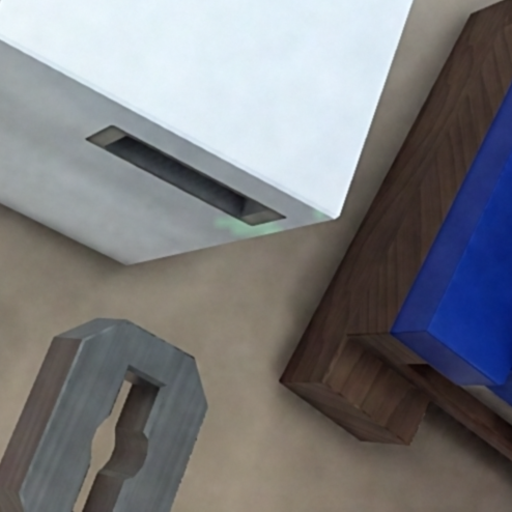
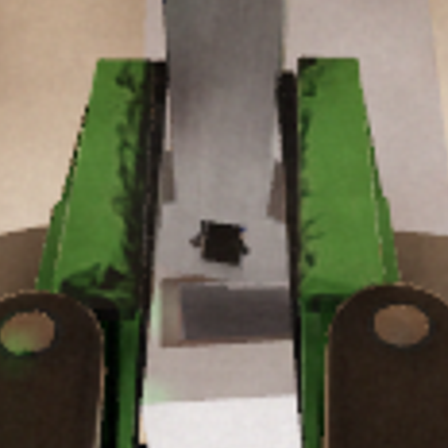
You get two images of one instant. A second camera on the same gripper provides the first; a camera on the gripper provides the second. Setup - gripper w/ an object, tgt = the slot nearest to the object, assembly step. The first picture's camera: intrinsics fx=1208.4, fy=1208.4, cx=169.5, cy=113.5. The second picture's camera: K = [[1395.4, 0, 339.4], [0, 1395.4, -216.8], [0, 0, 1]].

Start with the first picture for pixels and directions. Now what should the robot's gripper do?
Roll the object 12° anticlockwise, as seen from its back end. Move the object 0.0029 m to the left and 0.0029 m nearer to the camera. Then push it straight in.
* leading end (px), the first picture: (145, 337)
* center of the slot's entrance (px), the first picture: (185, 178)
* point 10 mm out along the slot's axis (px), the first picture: (159, 243)
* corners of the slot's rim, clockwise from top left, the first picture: (103, 146), (126, 135), (268, 210), (239, 217)
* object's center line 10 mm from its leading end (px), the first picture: (117, 407)
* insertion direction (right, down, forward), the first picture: [0.35, -0.87, 0.35]
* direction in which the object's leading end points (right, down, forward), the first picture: [0.36, -0.86, 0.37]
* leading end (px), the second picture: (224, 252)
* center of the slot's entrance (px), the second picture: (248, 307)
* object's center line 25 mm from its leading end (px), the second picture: (225, 193)
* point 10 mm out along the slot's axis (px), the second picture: (249, 288)
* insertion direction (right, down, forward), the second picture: [-0.06, 0.60, 0.80]
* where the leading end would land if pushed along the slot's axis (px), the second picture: (225, 297)
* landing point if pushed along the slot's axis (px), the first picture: (202, 191)
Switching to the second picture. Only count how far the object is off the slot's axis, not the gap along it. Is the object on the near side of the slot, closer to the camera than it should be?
No
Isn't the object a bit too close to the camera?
No
